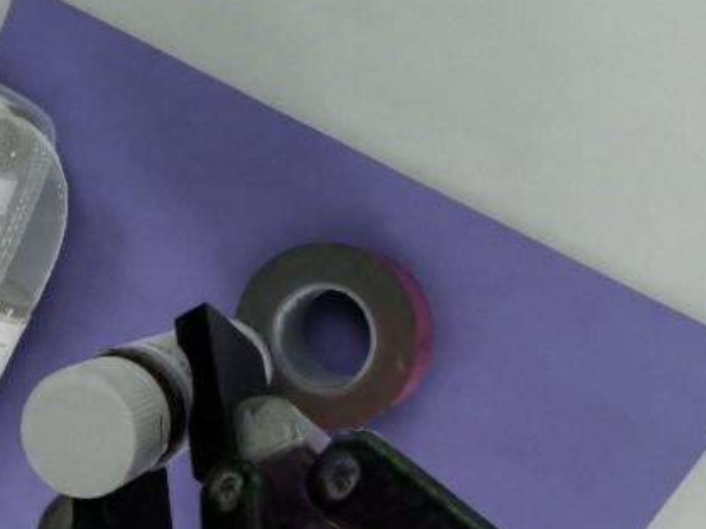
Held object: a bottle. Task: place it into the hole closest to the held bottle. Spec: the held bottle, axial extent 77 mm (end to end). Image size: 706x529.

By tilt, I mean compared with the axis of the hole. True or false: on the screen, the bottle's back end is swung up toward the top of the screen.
False

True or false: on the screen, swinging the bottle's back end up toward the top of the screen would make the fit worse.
False

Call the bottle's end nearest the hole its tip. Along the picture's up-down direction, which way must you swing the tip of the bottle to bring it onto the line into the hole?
Downward

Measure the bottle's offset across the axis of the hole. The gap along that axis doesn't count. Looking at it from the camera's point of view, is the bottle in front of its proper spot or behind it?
behind

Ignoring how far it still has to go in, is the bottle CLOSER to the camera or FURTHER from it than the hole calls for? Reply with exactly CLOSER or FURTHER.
FURTHER

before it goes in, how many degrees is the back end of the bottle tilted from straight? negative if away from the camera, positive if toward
+4.0°

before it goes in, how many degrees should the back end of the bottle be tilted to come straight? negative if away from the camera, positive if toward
-4.0°

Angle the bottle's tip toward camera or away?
toward
